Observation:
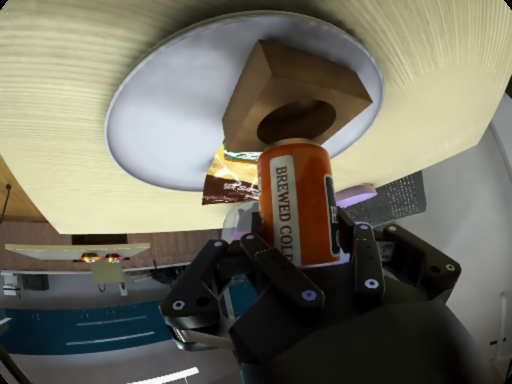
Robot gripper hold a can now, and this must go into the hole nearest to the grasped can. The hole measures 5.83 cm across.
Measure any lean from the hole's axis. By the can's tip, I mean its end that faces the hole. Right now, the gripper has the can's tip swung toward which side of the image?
Right
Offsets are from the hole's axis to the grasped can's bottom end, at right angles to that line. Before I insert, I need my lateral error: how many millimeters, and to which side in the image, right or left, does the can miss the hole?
9.3 mm, left
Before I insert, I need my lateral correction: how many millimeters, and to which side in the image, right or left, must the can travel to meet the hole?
9.3 mm, right
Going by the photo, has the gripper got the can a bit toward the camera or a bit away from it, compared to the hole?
A bit away from the camera, 25.5 mm.
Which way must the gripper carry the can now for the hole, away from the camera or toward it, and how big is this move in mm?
Toward the camera, 25.5 mm.
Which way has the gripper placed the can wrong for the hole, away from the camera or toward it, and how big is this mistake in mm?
Away from the camera, 25.5 mm.
